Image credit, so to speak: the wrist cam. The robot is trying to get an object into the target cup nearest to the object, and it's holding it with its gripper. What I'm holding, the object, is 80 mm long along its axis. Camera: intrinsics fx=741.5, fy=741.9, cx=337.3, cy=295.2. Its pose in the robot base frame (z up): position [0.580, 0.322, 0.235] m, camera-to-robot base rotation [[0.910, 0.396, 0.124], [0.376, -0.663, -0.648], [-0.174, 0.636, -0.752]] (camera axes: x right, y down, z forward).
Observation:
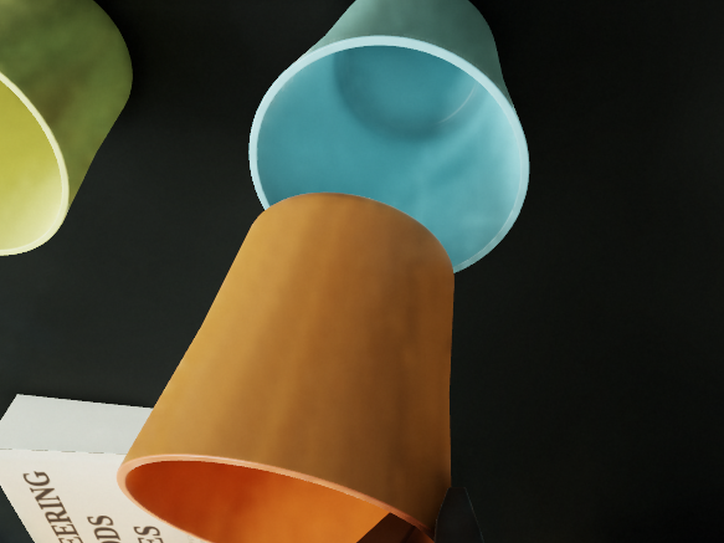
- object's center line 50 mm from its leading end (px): (311, 410)
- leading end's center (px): (352, 254)

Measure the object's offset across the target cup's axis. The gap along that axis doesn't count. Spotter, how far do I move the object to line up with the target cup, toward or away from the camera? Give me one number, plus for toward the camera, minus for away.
+21.5 mm

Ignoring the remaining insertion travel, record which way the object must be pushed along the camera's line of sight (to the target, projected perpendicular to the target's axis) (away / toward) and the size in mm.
Toward, 21.5 mm
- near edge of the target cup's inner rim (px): (417, 49)

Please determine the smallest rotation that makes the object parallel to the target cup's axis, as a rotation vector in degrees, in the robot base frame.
[-16, -4, 0]

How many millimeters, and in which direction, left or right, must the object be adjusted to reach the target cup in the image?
3.2 mm, right

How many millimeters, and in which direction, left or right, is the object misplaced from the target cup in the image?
3.2 mm, left
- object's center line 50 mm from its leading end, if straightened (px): (318, 379)

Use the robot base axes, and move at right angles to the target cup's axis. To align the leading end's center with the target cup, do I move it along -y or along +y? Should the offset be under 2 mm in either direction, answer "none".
+y

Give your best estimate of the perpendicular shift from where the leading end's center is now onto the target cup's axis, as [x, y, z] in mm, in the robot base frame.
[-1.3, 21.7, 0.0]
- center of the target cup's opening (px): (384, 175)
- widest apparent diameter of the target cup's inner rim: 265 px
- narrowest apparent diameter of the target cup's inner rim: 229 px

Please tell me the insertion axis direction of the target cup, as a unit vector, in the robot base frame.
[0.00, 0.00, -1.00]
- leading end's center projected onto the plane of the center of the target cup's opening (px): (358, 232)

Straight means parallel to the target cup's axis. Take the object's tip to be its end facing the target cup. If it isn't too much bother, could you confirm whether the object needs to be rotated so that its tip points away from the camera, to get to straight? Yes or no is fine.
Yes

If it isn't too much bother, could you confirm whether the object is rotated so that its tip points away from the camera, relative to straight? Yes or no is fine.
No
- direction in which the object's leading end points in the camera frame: [0.22, -0.82, 0.54]

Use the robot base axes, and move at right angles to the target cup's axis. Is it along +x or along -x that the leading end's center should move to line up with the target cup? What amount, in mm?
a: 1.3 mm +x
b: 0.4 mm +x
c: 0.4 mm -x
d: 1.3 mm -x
d
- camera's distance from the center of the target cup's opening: 21.1 cm
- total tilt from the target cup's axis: 16 degrees
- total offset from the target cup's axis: 21.7 mm
